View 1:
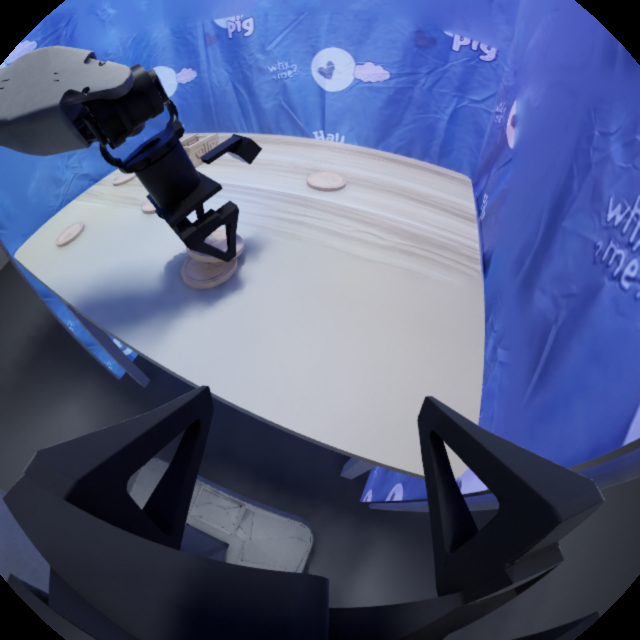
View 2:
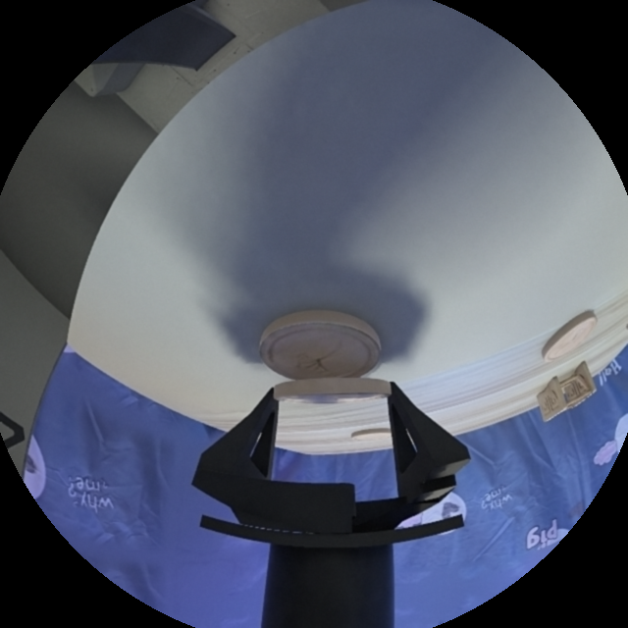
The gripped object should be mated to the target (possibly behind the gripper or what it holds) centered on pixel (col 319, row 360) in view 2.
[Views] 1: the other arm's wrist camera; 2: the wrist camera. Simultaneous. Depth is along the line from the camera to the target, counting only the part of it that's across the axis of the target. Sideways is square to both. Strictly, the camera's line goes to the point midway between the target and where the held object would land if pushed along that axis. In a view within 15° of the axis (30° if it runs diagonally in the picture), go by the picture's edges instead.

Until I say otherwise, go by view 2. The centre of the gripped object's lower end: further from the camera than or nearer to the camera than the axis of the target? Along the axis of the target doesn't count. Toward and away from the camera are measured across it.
further
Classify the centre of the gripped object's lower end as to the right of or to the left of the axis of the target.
right
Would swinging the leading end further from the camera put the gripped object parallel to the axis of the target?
yes
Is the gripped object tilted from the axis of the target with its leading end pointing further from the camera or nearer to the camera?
nearer
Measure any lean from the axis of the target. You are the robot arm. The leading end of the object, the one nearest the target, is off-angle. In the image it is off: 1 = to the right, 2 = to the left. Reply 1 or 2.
2
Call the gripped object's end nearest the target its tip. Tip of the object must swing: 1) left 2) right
2
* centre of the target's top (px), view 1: (207,262)
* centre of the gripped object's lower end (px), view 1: (214,247)
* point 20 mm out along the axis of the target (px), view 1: (204,251)
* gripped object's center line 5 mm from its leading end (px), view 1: (215,244)
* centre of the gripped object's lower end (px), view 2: (332,387)
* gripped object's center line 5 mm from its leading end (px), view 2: (332,394)
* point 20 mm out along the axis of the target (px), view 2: (318,388)
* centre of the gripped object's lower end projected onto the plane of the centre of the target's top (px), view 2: (332,372)
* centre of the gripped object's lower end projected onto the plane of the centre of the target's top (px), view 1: (216,254)
